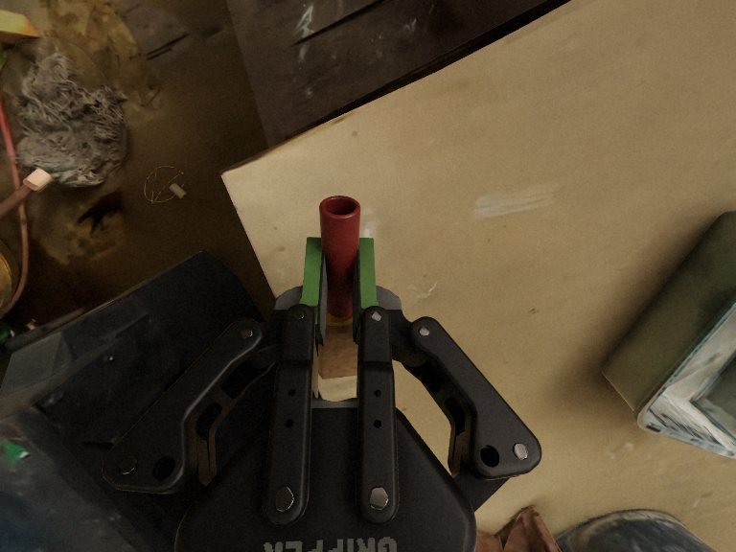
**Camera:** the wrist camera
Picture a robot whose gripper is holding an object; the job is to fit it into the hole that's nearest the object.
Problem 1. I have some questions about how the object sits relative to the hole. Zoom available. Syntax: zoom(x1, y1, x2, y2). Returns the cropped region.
zoom(280, 180, 450, 350)
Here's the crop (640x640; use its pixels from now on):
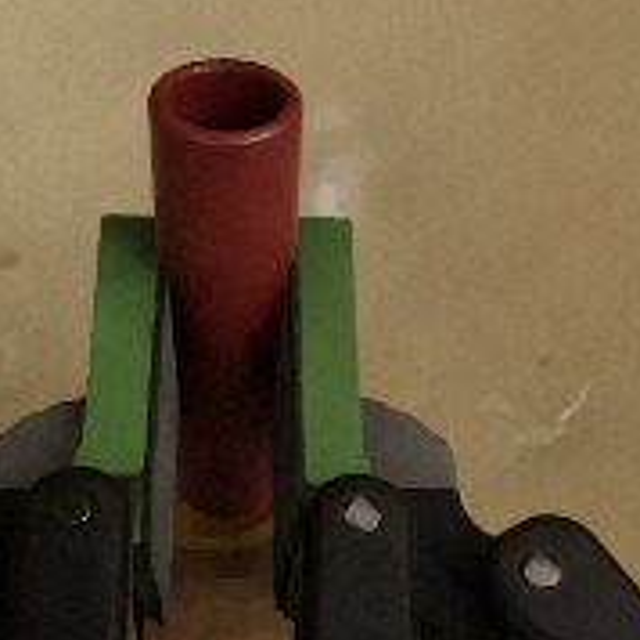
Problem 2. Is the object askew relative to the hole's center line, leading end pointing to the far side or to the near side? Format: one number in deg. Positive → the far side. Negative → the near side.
4
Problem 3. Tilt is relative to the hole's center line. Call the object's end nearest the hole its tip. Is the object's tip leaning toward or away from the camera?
It's leaning away from the camera.
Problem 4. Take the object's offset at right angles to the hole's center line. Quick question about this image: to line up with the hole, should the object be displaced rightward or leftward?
It should be displaced leftward.
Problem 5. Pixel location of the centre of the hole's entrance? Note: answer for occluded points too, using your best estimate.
(216, 483)
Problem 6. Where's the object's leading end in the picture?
(227, 475)
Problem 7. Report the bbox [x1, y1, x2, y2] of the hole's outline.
[145, 433, 287, 537]
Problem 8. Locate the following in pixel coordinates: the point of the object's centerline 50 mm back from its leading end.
(226, 210)
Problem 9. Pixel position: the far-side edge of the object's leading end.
(227, 431)
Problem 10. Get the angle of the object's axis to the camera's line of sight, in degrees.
40°
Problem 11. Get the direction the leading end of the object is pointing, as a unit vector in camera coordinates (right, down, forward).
[-0.06, 0.71, 0.70]
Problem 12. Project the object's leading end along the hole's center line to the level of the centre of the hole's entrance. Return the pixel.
(227, 484)
